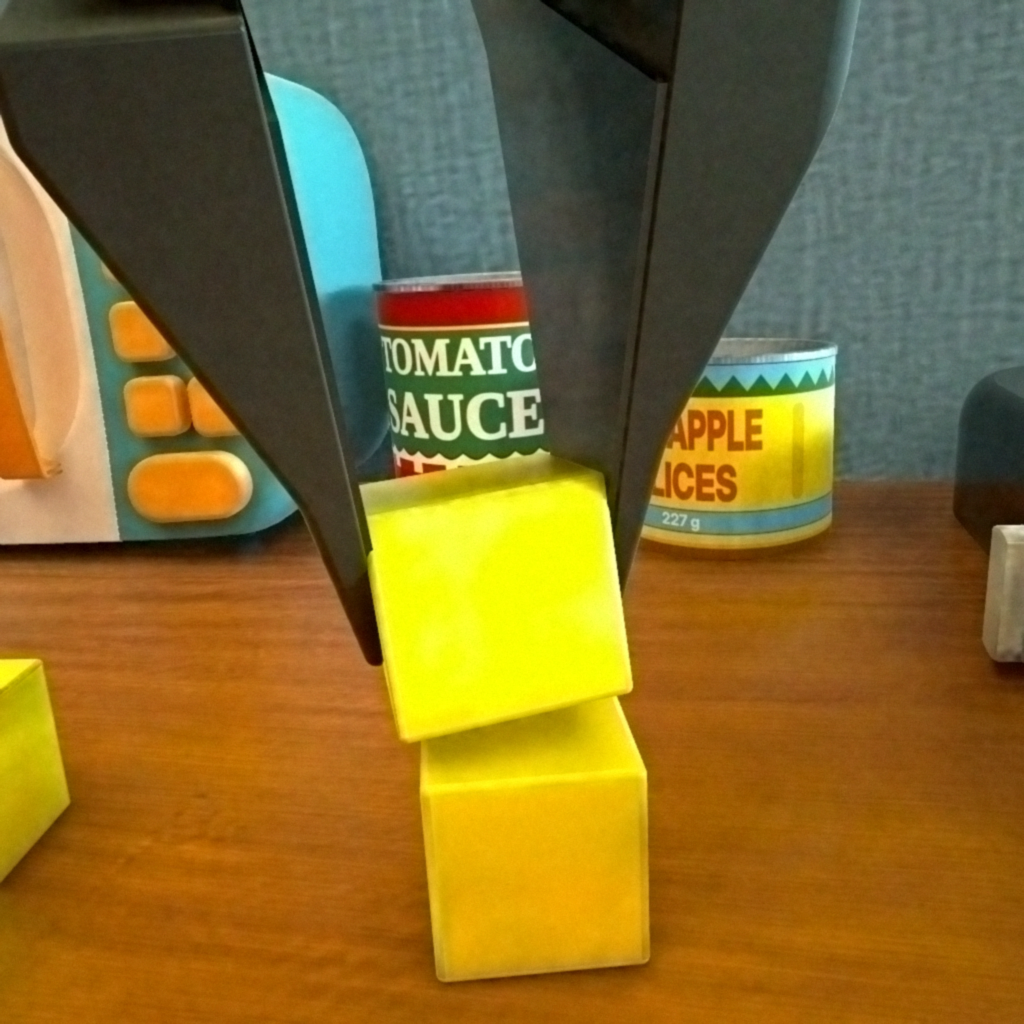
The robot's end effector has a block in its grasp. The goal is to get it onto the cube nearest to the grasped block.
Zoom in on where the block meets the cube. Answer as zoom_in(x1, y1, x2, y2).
zoom_in(130, 440, 680, 990)
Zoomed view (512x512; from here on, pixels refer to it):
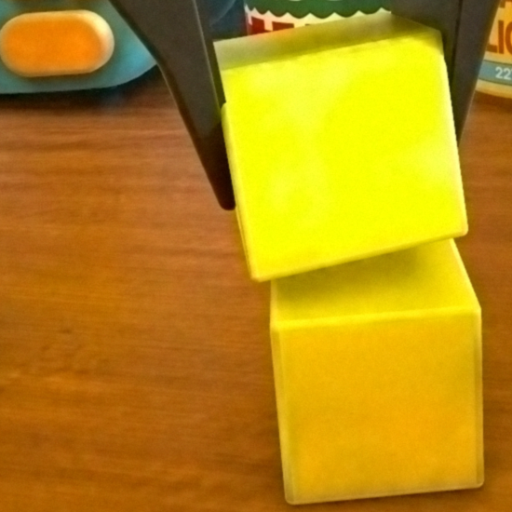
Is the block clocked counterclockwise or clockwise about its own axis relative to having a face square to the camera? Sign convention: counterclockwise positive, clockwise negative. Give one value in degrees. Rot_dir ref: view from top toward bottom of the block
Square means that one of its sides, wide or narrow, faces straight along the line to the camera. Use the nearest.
8.0
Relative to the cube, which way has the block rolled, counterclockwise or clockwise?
counterclockwise
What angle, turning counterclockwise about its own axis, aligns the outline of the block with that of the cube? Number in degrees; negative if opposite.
-7.8
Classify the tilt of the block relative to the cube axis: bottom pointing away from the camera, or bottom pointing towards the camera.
towards
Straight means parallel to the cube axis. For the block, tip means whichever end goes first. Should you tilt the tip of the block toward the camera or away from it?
away
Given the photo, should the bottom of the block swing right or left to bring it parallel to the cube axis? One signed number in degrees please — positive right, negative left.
-5.5
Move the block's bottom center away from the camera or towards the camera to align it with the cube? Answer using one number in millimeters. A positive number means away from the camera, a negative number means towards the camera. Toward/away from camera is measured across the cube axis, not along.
-2
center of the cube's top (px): [366, 265]
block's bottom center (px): [343, 227]
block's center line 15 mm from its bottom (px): [328, 131]
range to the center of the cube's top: 14.3 cm
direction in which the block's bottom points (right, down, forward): [0.15, 0.97, 0.18]
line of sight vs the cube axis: 62.1°
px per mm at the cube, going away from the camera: 3.2
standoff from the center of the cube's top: 5 mm
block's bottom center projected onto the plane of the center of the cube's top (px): [345, 259]
